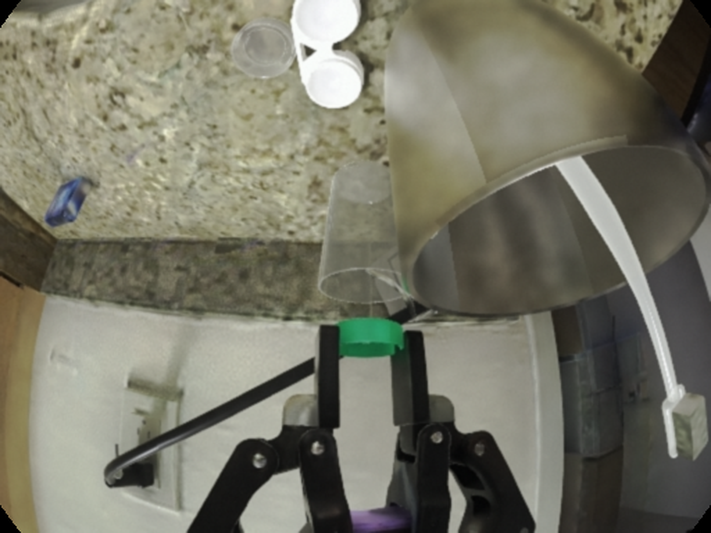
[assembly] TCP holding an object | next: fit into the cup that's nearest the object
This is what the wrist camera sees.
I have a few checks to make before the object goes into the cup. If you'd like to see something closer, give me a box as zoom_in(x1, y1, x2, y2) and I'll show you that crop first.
zoom_in(180, 80, 500, 400)
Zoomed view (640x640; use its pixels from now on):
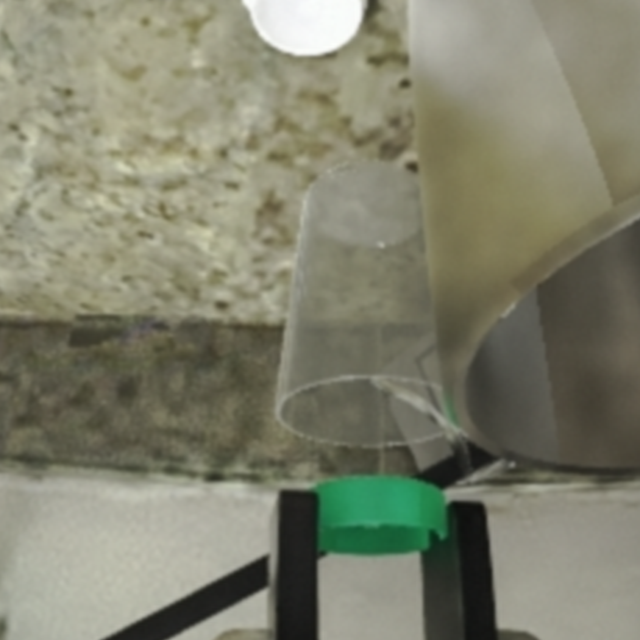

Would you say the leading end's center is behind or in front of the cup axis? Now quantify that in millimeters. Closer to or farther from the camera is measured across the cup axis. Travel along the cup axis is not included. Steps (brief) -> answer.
Leading end at (372, 497), cup at (371, 416)
Gap along the axis ≈ 30.0 mm
Pushed straight in, it lands at (372, 367)
Its miss has a component of 49.0 px toward the viewer
Scale that way ≈ 1.58 px/mm
Offset = 49.0 / 1.58 = 31.0 mm
Answer: in front, 31.0 mm
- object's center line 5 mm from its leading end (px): (372, 521)
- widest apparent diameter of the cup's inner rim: 183 px
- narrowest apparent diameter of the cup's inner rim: 66 px
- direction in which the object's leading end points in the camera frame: [0.01, -0.87, 0.48]
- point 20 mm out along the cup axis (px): (371, 487)
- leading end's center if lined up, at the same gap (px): (371, 525)
